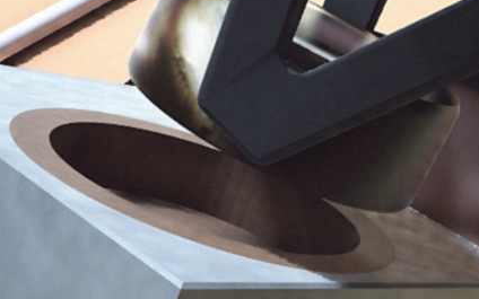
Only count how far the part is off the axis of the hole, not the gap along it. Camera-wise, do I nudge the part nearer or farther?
nearer
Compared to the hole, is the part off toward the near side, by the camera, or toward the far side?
Toward the far side, 3.8 mm.
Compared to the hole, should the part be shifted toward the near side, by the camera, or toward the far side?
Toward the near side, 3.8 mm.
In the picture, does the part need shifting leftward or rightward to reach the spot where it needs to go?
It needs shifting leftward.
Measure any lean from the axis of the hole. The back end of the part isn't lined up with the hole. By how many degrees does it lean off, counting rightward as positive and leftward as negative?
+7°
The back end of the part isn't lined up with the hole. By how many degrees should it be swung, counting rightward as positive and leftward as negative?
-7°
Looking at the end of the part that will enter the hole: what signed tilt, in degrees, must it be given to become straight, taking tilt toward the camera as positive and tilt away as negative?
2°
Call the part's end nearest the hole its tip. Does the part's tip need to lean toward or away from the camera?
It needs to lean toward the camera.
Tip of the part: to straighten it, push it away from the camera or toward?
Toward
